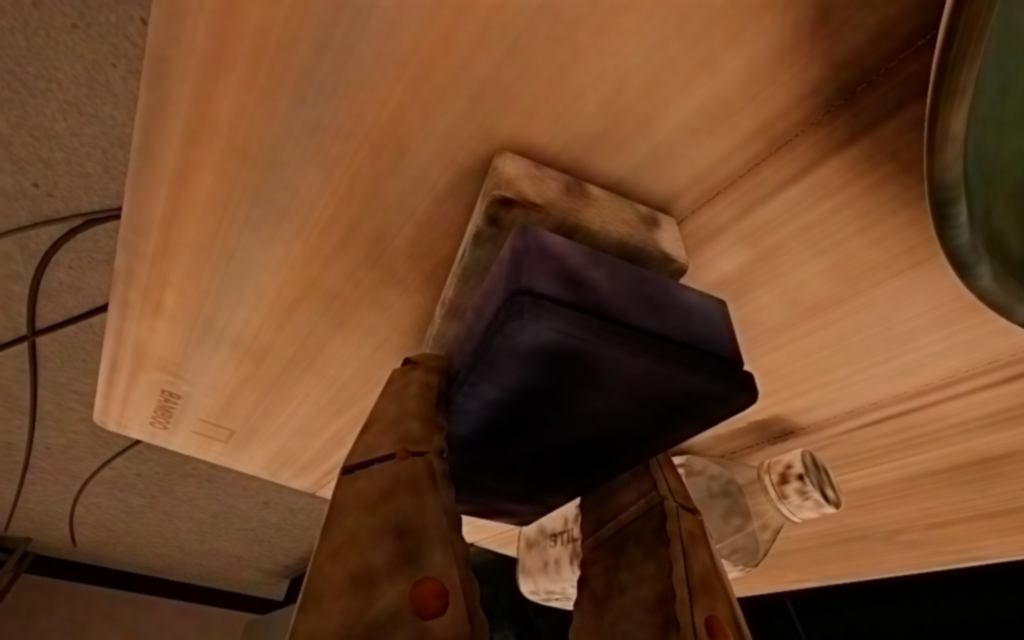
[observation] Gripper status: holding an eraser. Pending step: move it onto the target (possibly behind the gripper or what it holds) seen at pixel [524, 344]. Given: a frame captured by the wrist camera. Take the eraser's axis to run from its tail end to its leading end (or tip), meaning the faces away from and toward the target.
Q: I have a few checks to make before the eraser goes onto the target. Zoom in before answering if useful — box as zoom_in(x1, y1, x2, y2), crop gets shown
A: zoom_in(330, 110, 760, 540)
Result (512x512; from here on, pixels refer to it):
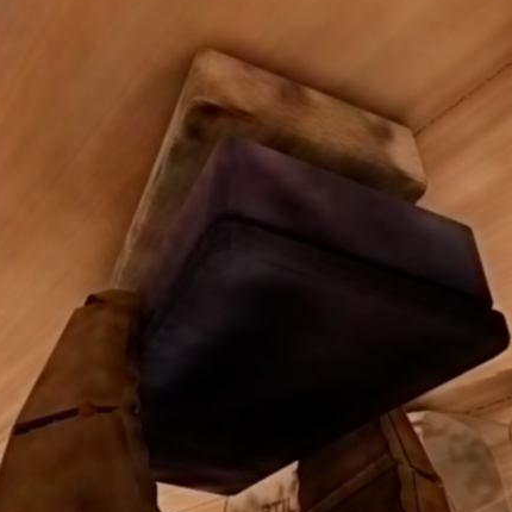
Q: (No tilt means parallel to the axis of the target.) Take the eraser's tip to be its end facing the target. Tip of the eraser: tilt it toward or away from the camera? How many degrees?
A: Away, 4°
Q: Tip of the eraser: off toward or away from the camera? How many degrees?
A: Toward, 4°
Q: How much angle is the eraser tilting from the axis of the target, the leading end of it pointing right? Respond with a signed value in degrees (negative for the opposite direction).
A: 1
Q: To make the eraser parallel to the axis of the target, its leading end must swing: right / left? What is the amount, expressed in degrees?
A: Left, 1°
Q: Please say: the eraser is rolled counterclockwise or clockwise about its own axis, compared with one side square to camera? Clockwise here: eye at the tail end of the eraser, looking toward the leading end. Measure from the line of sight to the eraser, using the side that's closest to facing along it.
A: Clockwise
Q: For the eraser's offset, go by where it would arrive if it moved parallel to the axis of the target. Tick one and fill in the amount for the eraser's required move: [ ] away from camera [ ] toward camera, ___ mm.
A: Toward camera, 4.7 mm
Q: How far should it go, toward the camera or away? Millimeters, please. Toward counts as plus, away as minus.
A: +4.7 mm
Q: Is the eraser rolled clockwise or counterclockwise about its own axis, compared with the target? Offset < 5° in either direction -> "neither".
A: neither
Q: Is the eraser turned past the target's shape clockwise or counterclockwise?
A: clockwise
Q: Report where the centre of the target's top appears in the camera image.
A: (231, 278)
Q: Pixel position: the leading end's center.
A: (231, 323)
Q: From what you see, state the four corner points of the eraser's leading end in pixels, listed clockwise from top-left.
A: (224, 125), (476, 224), (234, 417), (86, 381)
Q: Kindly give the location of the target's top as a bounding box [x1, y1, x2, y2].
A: [92, 93, 437, 382]
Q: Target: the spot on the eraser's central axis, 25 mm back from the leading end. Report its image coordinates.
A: (225, 406)
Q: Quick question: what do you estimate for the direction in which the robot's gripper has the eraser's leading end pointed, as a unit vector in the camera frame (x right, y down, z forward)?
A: [0.08, -0.78, 0.63]
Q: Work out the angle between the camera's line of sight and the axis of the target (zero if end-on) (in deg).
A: 51°
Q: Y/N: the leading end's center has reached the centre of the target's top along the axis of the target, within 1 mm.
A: No
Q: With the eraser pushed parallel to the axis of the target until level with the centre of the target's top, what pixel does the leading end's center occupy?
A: (233, 288)
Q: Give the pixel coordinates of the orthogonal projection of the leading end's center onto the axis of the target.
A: (229, 313)
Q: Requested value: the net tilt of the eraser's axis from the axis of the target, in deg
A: 4°
